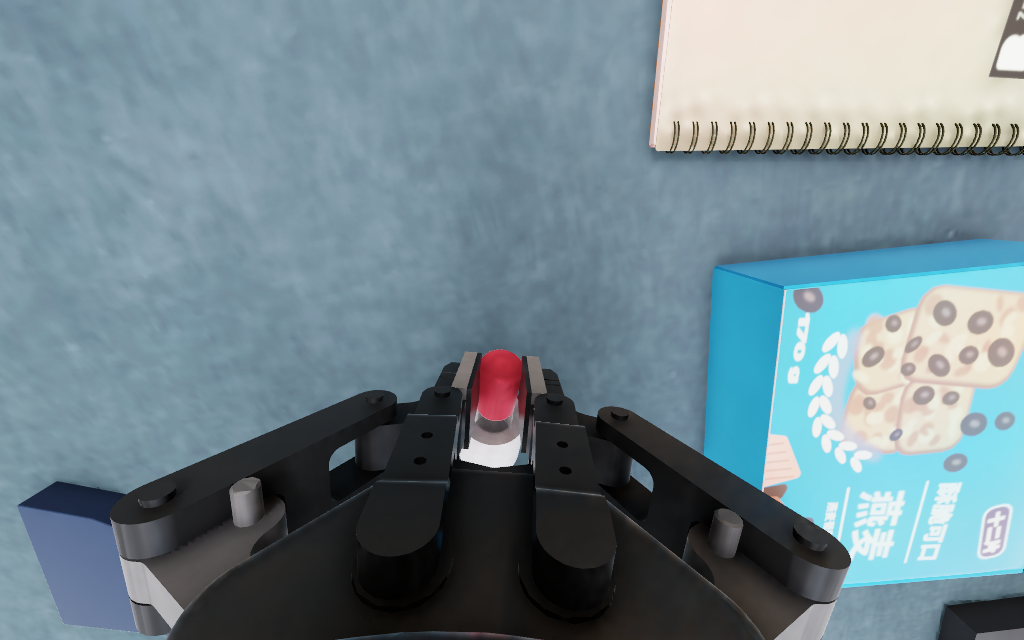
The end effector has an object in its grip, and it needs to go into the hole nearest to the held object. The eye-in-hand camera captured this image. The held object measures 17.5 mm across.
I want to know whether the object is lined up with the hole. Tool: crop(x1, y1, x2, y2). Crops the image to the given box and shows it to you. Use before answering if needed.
crop(430, 330, 550, 450)
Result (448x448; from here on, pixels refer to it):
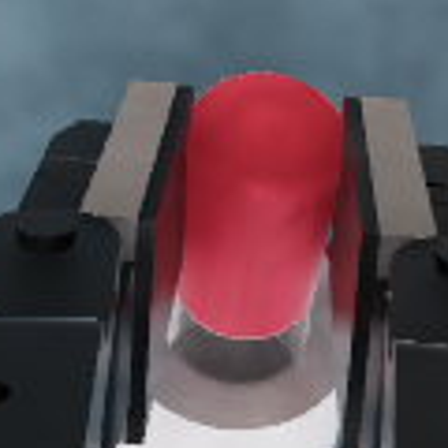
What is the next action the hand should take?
It's lined up and straight, so slide it straight in.
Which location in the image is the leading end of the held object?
(244, 281)
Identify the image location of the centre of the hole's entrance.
(236, 318)
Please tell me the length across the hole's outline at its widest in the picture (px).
147 px
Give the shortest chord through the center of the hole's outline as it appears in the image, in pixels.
126 px
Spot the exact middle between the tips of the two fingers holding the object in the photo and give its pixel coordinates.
(260, 198)
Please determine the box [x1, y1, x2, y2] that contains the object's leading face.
[172, 222, 316, 344]
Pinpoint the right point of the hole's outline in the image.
(309, 328)
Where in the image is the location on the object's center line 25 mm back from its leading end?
(264, 150)
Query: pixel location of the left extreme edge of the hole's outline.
(163, 308)
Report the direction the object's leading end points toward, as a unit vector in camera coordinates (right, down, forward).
[-0.12, 0.73, 0.68]
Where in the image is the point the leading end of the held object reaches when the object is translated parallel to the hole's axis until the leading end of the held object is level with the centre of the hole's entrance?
(239, 319)
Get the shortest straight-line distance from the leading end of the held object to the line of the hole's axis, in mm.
0.3 mm
